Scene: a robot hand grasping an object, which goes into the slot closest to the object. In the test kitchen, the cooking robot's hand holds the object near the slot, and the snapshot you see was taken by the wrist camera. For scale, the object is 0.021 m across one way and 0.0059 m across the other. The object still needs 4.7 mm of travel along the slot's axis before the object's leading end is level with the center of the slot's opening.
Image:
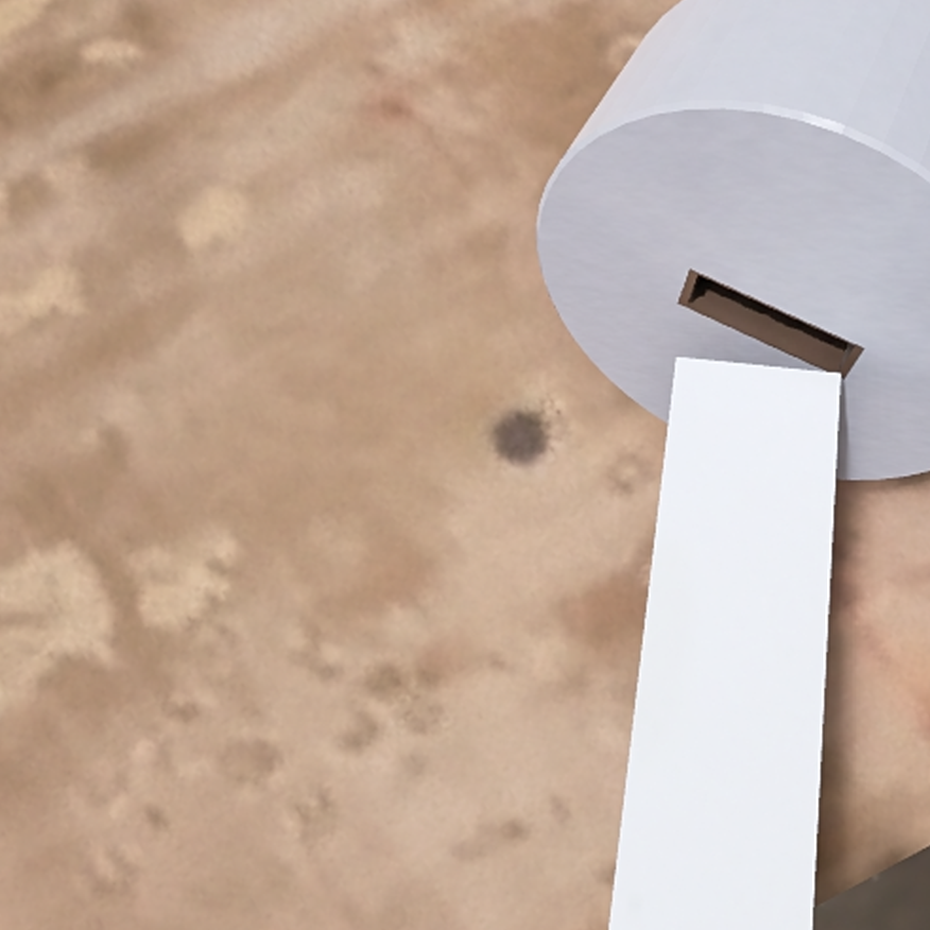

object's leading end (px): x=756, y=374
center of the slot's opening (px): x=768, y=325
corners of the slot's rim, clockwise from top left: x=697, y=274, x=855, y=346, x=836, y=374, x=686, y=305
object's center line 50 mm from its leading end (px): x=721, y=781
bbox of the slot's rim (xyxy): [686, 274, 855, 374]
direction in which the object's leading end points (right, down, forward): [0.11, -0.92, 0.37]
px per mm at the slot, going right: 7.8
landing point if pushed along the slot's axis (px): x=767, y=348
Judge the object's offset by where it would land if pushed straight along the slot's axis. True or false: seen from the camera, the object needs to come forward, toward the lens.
True
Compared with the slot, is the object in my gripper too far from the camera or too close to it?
It's too far from the camera.
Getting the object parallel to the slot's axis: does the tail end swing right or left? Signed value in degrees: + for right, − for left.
-17
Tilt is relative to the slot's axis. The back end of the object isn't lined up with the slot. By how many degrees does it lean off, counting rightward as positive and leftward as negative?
+17°
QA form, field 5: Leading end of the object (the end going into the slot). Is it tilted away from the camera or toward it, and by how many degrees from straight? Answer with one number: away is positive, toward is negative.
-12°
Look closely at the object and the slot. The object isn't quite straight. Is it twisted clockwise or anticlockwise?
anticlockwise
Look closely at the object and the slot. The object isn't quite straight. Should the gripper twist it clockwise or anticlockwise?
clockwise
